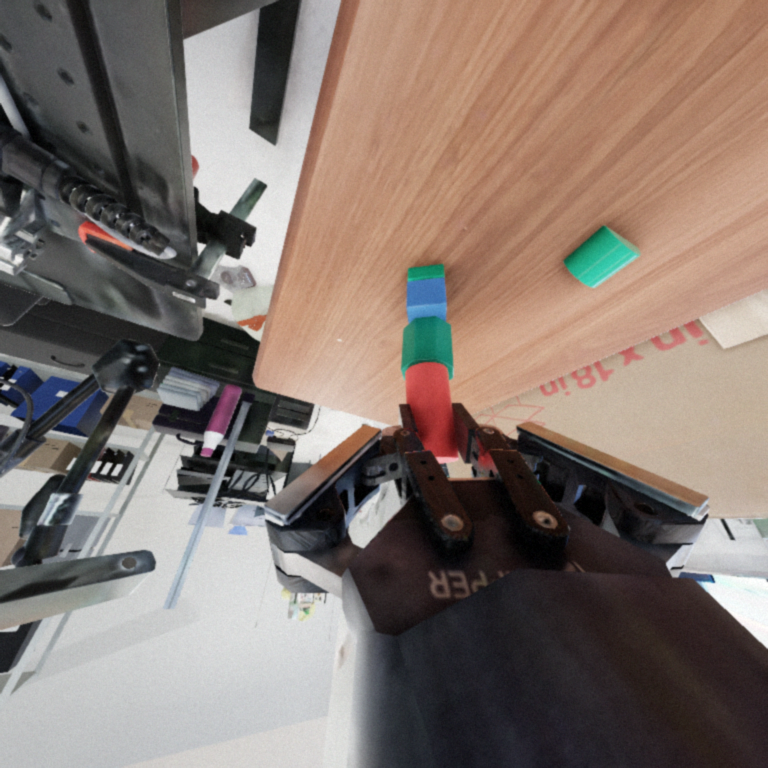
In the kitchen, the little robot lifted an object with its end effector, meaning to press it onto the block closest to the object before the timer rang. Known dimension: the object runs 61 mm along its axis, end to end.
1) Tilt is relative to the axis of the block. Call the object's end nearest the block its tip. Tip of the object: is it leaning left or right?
Left.
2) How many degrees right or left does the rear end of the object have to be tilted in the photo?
3.4° left.
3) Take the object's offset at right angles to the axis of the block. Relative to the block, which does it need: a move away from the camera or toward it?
away
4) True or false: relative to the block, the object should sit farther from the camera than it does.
True
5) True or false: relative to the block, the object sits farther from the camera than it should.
False
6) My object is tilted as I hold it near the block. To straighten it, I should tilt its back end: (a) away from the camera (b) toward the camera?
b
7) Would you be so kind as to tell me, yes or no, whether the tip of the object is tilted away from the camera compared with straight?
No
